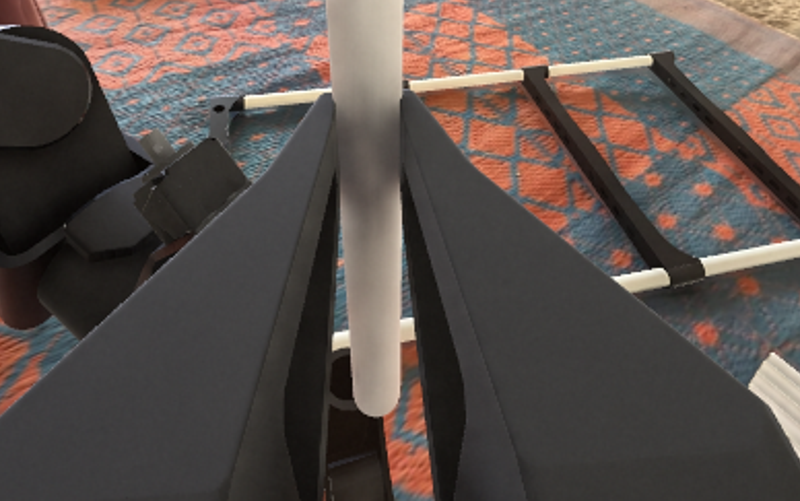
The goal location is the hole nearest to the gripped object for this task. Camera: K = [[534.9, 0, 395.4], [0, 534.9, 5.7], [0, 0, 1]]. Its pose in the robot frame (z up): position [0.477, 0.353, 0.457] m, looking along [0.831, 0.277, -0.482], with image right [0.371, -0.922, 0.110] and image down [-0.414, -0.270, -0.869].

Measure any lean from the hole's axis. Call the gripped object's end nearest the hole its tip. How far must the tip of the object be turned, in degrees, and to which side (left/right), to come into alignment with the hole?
6 degrees, left
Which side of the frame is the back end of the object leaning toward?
Left
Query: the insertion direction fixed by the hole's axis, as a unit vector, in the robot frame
[0.00, 0.00, -1.00]
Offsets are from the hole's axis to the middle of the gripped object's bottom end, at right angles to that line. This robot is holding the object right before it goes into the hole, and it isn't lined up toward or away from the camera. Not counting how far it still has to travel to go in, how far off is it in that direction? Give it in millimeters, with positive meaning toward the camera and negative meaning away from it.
+13.1 mm
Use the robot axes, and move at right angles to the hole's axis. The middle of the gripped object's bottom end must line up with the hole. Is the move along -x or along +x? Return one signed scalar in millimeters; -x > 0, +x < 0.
-10.0
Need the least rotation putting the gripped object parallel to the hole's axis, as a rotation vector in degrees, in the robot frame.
[6, 2, 0]
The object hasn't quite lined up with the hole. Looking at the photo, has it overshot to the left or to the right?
It has overshot to the right.
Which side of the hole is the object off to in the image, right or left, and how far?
Right, 9.5 mm
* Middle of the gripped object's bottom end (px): [376, 390]
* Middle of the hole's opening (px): [347, 377]
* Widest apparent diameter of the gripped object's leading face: 52 px
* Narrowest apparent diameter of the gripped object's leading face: 46 px
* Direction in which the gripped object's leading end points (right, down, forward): [0.00, 0.88, 0.48]
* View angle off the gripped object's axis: 26°
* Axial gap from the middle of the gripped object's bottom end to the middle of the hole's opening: 22.6 mm
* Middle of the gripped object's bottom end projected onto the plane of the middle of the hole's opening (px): [370, 428]
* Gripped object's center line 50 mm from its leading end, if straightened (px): [396, 281]
